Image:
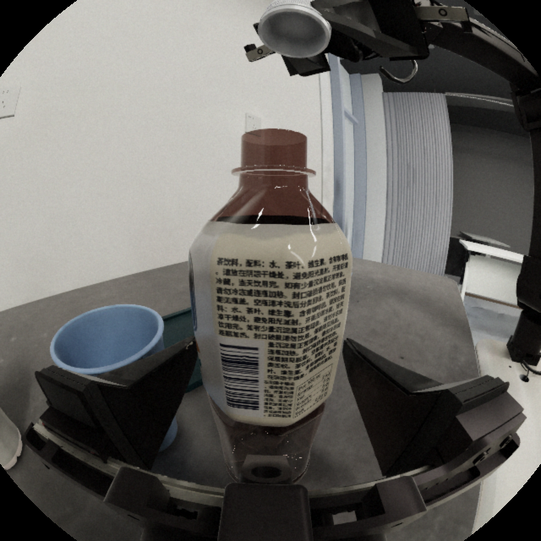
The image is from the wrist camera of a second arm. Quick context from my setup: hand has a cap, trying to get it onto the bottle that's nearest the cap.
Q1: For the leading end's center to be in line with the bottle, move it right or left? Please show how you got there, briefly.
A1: Leading end at x=293, y=35, bottle at x=274, y=137
Gap along the axis ≈ 50.2 mm
Pushed straight on, it lands at x=293, y=136
Its miss has a component of 19.4 px right
Scale that way ≈ 2.75 px/mm
Offset = 19.4 / 2.75 = 7.1 mm
Answer: left

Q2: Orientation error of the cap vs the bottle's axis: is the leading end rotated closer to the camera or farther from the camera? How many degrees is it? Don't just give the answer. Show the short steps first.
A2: Leading end at x=293, y=35
10 mm back along its center line: x=296, y=24
If it were straight, that would be at x=292, y=20
The difference has a component of 2.6 px farther from the camera
At about 1.35 px/mm, that's 2.6 / 1.35 = 1.9 mm
Its back end leans asin(1.9 / 10) = 11° that way, so its leading end points closer to the camera
Answer: closer, 11°
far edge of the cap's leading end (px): x=291, y=57
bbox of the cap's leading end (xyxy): [257, 8, 329, 58]
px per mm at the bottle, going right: 2.7
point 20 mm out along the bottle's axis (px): x=275, y=92
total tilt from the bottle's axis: 15°
